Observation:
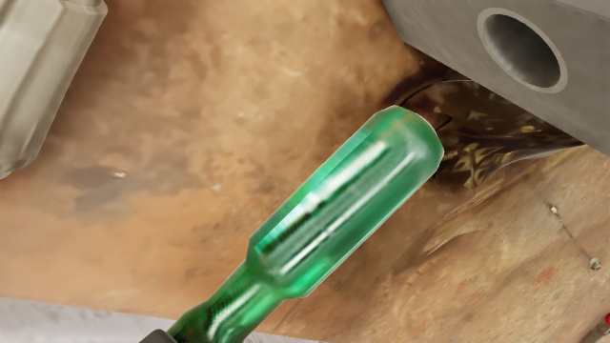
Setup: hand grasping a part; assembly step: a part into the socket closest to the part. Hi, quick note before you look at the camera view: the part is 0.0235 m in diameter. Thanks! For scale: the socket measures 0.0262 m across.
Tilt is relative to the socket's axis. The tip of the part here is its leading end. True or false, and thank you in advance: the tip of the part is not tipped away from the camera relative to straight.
False

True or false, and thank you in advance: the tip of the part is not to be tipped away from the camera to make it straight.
True

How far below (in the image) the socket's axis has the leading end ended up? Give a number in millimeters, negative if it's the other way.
-2.8

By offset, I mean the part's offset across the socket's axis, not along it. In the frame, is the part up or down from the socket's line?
It's up from the line in the frame.

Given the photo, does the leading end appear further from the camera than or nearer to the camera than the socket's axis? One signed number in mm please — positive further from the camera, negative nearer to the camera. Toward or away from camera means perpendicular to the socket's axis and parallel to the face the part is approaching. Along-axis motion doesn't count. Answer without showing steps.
+0.1
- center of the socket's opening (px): (519, 52)
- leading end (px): (424, 124)
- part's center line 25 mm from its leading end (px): (361, 185)
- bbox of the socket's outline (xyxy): [482, 14, 560, 87]
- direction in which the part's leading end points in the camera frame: [0.72, -0.70, 0.03]
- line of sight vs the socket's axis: 65°
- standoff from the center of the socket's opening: 32.2 mm
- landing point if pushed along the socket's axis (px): (511, 45)
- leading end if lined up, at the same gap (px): (431, 131)
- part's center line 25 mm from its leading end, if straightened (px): (358, 183)
